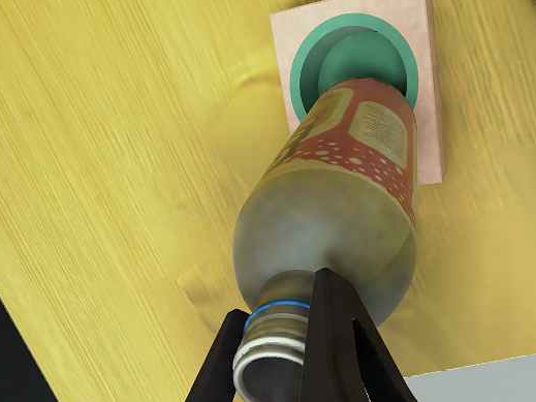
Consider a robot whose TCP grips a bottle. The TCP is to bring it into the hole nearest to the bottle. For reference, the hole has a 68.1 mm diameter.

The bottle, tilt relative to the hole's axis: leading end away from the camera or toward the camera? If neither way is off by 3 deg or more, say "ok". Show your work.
Leading end at (361, 132)
50 mm back along its center line: (351, 163)
If it were straight, that would be at (336, 142)
The difference has a component of 9.8 px toward the camera
At about 1.88 px/mm, that's 9.8 / 1.88 = 5.2 mm
Its rear end leans asin(5.2 / 50) = 6° that way, so its leading end points away from the camera
Answer: away
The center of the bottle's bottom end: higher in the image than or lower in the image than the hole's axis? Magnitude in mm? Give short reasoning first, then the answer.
Leading end at (361, 132), hole at (351, 86)
Gap along the axis ≈ 10.9 mm
Pushed straight in, it lands at (366, 130)
Its miss has a component of 46.5 px down in the image
Scale that way ≈ 1.67 px/mm
Offset = 46.5 / 1.67 = 27.8 mm
Answer: 27.8 mm lower
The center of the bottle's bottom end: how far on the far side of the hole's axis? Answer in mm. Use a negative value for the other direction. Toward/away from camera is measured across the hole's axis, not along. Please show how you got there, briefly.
Leading end at (361, 132), hole at (351, 86)
Gap along the axis ≈ 10.9 mm
Pushed straight in, it lands at (366, 130)
Its miss has a component of 7.3 px toward the camera
Scale that way ≈ 1.57 px/mm
Offset = 7.3 / 1.57 = 4.6 mm
Answer: -4.6
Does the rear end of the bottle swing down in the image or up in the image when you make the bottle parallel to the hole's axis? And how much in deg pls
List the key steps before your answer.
Leading end at (361, 132)
50 mm back along its center line: (351, 163)
If it were straight, that would be at (336, 142)
The difference has a component of 24.3 px down in the image
At about 1.99 px/mm, that's 24.3 / 1.99 = 12.2 mm
Its rear end leans asin(12.2 / 50) = 14° that way, so its leading end points up in the image
Answer: 14 deg up
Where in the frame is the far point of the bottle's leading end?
(310, 143)
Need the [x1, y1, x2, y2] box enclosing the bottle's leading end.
[309, 76, 417, 182]
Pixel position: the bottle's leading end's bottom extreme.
(372, 181)
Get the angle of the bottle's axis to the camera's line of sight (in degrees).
19
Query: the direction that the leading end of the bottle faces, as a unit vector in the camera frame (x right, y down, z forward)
[0.17, -0.50, 0.85]
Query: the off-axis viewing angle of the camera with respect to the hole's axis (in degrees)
16
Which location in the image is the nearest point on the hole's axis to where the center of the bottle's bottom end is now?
(346, 86)
